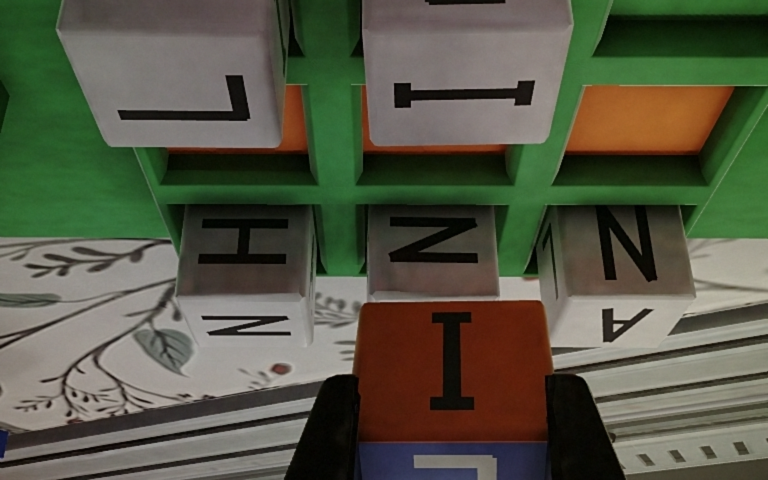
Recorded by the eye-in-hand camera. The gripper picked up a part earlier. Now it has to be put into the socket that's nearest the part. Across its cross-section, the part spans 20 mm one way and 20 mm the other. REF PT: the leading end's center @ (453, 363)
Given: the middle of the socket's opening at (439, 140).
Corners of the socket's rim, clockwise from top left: (353, 86), (536, 87), (512, 185), (356, 185)
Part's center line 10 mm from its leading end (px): (453, 428)
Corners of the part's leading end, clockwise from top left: (359, 296), (544, 293), (538, 424), (372, 425)
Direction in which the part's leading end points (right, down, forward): [0.06, -0.57, 0.82]
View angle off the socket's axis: 55 degrees
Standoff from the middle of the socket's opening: 35.3 mm
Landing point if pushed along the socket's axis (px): (442, 114)
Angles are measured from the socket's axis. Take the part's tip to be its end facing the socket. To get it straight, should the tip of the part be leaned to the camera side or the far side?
Lean it 26° to the camera side.
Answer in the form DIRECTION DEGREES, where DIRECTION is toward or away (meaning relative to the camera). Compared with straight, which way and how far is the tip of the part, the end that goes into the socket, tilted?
away 26
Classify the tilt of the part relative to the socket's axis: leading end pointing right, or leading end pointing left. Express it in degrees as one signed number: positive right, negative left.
1
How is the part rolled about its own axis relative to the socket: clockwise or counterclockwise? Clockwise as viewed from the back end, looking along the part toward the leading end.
Counterclockwise
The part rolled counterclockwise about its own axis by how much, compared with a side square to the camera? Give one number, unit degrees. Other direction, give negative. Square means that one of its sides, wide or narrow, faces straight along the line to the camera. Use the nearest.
1
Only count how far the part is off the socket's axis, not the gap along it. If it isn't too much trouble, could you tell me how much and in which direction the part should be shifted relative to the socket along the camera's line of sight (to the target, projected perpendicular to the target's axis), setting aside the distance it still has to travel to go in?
5.9 mm away from the camera
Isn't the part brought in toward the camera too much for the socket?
Yes
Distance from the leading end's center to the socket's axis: 6.0 mm
